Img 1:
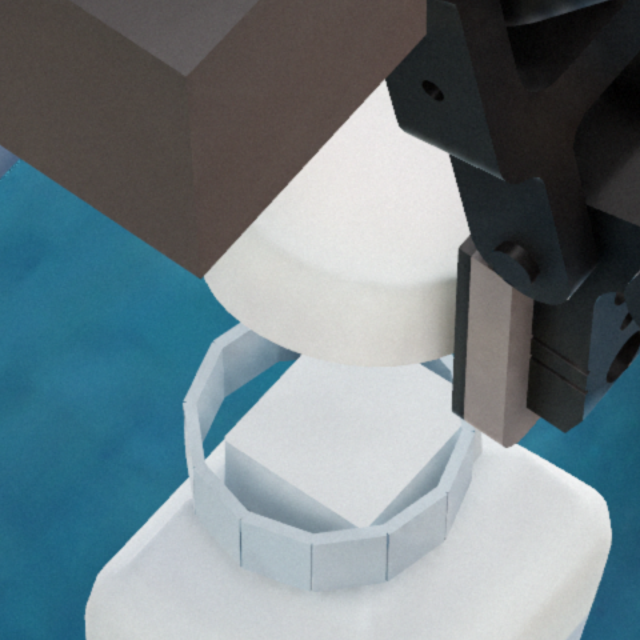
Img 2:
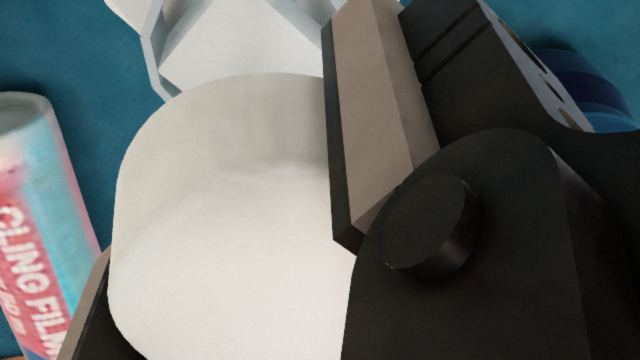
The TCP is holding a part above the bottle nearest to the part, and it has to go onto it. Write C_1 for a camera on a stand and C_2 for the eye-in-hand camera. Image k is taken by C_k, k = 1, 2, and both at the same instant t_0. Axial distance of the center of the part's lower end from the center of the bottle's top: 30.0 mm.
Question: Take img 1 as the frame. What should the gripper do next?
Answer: Swing the part's tail end 6° left and 7° towards the camera, pivoting on its leading end. Shift the part 3 mm left and 4 mm towards the camera. Then guide it straight on.
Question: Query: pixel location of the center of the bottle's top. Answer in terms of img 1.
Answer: (331, 416)
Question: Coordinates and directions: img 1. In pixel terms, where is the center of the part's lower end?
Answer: (366, 238)
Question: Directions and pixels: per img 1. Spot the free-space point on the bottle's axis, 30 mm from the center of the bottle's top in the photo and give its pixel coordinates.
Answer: (333, 273)
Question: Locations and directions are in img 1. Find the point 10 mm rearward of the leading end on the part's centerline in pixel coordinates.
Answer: (378, 178)
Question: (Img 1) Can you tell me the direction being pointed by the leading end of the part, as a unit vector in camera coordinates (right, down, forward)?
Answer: [-0.18, 0.63, 0.76]
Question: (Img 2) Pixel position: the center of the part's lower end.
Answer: (275, 201)
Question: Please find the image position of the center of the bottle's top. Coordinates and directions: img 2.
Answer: (251, 57)
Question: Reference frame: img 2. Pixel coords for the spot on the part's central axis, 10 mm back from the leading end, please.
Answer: (284, 269)
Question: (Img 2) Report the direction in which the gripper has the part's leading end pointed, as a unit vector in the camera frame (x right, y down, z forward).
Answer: [-0.14, -0.68, 0.72]
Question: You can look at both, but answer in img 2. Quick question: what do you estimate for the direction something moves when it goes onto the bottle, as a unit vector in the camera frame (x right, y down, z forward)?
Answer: [-0.04, -0.59, 0.80]
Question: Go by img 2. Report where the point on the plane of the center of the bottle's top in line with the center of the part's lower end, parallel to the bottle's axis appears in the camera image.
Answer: (279, 79)
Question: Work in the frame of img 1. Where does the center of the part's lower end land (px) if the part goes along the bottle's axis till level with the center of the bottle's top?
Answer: (363, 382)
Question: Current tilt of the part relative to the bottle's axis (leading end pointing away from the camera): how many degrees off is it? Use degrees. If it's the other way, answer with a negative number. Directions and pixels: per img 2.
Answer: -6
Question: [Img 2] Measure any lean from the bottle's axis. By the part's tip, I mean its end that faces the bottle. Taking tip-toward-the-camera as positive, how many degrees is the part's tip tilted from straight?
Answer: 6 degrees
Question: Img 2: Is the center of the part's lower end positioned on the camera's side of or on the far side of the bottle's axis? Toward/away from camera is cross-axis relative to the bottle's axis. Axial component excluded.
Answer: Far side
